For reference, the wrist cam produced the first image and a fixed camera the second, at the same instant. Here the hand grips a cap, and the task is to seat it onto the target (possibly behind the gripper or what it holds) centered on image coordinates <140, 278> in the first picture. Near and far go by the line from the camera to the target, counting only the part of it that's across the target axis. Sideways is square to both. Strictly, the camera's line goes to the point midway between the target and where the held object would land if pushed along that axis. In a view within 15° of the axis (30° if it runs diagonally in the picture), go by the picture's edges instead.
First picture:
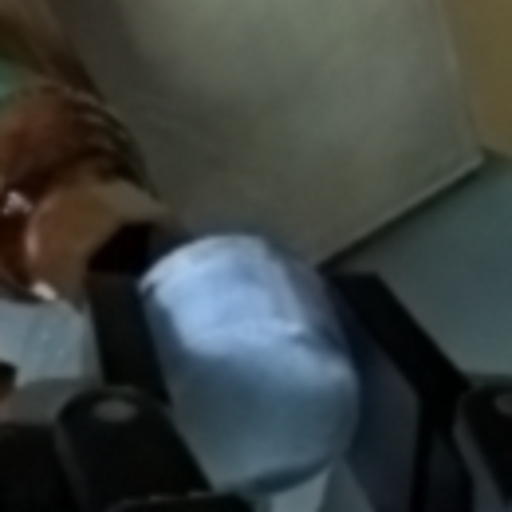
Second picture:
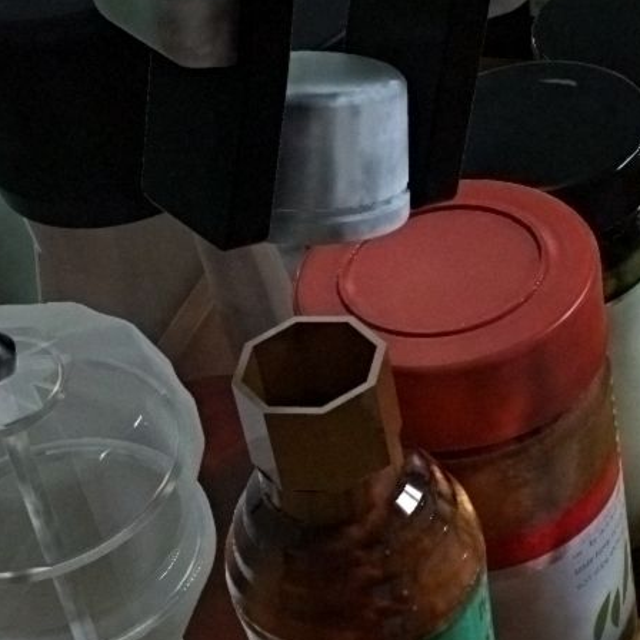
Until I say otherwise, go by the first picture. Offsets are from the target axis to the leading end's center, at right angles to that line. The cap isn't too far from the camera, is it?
No, it isn't.
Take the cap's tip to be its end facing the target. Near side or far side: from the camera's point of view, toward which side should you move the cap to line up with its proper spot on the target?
Far side
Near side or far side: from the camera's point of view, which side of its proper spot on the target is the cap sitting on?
Near side
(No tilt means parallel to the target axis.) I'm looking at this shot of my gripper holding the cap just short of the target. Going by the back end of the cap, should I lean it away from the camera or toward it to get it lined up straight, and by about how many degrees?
Away from the camera, 9°
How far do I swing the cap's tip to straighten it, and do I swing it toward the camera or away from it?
9°, toward the camera
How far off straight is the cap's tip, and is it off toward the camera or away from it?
9°, away from the camera
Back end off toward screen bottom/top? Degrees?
Toward screen bottom, 19°
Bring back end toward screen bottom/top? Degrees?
Toward screen top, 19°
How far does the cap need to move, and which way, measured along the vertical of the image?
3 mm toward the bottom
